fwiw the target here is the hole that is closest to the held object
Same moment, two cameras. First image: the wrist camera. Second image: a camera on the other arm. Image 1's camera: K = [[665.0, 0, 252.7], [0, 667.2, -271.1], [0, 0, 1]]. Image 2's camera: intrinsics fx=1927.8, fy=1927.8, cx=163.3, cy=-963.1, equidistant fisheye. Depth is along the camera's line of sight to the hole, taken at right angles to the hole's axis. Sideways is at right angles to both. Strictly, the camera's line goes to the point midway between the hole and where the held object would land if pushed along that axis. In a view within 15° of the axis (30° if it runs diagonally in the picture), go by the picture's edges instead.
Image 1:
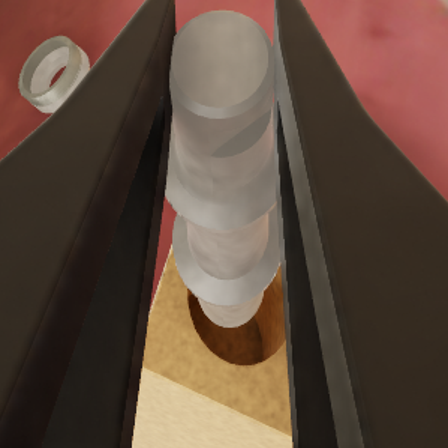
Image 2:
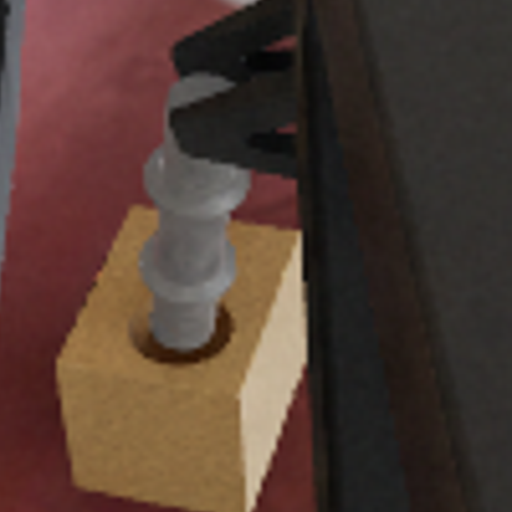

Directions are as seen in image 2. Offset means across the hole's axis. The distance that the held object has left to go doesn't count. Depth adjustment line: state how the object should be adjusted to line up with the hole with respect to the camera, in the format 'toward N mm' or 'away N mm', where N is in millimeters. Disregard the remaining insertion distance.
away 4.0 mm
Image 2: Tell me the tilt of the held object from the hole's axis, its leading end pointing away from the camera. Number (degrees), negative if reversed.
13
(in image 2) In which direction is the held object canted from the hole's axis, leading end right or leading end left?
left
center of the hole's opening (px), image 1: (241, 292)
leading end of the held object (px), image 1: (230, 284)
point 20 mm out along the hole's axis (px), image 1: (260, 254)
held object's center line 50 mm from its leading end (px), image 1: (227, 202)
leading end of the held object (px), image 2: (181, 325)
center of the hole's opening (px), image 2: (180, 328)
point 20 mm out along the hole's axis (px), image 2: (176, 278)
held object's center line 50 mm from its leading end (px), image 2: (191, 228)
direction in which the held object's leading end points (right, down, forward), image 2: [-0.04, 0.92, 0.39]
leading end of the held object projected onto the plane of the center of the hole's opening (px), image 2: (183, 339)
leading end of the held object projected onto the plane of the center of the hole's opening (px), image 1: (226, 294)
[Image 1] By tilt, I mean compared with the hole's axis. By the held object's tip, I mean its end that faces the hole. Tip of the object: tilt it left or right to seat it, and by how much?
Left by 8°
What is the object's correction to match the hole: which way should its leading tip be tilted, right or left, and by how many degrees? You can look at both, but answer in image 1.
Left, 8 degrees
